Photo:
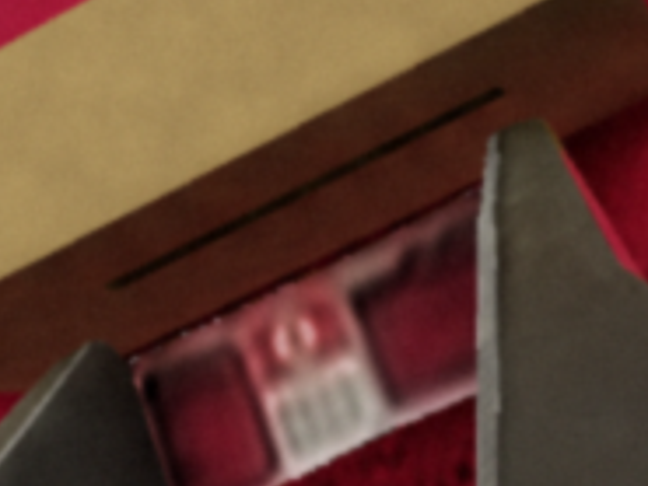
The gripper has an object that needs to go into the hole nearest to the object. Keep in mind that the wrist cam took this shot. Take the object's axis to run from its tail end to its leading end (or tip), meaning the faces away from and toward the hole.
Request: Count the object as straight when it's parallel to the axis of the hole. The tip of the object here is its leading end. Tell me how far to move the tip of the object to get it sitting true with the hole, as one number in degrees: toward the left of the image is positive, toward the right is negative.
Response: -4°
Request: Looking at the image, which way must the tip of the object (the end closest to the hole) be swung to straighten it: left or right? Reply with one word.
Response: right
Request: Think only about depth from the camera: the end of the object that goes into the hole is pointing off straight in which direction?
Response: Toward the camera
